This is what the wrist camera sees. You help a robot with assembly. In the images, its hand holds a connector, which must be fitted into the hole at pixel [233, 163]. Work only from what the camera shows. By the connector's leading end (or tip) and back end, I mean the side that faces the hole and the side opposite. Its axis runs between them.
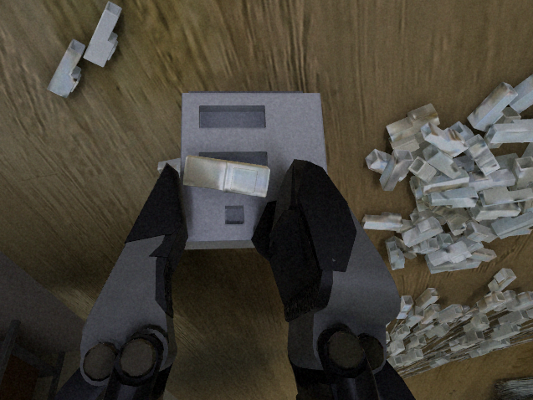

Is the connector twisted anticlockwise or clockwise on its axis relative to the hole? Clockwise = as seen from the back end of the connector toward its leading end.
Clockwise
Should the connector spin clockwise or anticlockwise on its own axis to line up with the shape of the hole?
Anticlockwise
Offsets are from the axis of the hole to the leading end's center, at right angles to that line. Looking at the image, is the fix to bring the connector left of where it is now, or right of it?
The fix is to bring it right.
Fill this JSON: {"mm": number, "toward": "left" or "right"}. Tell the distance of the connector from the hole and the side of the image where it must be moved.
{"mm": 2.5, "toward": "right"}
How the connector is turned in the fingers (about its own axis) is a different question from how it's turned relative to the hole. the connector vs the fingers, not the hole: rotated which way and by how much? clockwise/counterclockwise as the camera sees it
clockwise, 8°
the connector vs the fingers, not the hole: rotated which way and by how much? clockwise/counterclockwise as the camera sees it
clockwise, 8°
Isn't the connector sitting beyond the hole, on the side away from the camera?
No
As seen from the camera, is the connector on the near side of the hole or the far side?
near
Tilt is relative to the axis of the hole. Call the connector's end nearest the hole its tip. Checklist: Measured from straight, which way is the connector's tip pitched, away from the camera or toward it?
The tip is pitched 23° away from the camera.
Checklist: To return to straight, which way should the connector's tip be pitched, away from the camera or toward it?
The tip should be pitched 23° toward the camera.
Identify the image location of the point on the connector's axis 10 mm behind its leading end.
(226, 178)
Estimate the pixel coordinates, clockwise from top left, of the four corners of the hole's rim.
(198, 152), (267, 151), (268, 175), (198, 176)
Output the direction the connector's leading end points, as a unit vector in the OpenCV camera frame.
[-0.08, -0.10, 0.99]
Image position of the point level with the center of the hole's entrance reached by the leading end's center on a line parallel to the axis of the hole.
(225, 193)
